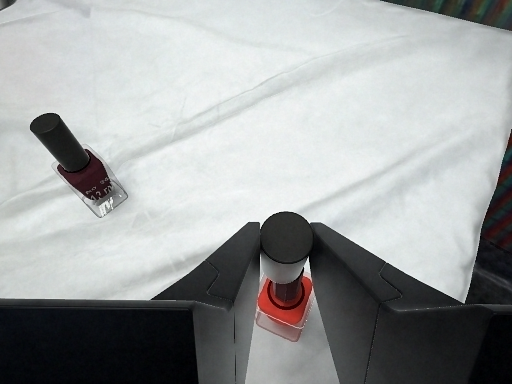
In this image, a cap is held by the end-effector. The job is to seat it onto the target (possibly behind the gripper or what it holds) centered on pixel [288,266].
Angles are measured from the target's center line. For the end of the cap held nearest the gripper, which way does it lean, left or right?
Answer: right

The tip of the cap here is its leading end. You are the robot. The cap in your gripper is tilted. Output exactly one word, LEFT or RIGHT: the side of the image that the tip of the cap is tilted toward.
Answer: LEFT

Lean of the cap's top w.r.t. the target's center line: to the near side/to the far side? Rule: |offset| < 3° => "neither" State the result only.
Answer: Near side

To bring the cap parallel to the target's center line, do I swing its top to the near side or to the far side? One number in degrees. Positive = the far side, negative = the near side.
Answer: 8

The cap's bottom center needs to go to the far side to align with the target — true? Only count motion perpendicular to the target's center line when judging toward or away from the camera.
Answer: No

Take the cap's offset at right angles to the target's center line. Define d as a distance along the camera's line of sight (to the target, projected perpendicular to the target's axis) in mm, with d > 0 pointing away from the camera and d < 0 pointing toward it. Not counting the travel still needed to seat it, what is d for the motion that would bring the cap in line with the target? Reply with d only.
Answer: -0.9
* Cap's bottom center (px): (281, 262)
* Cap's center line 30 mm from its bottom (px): (285, 240)
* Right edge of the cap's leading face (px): (302, 264)
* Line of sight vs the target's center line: 21°
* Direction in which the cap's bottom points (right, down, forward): [0.03, 0.43, 0.90]
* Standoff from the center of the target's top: 1.4 mm
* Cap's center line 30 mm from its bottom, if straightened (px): (284, 227)
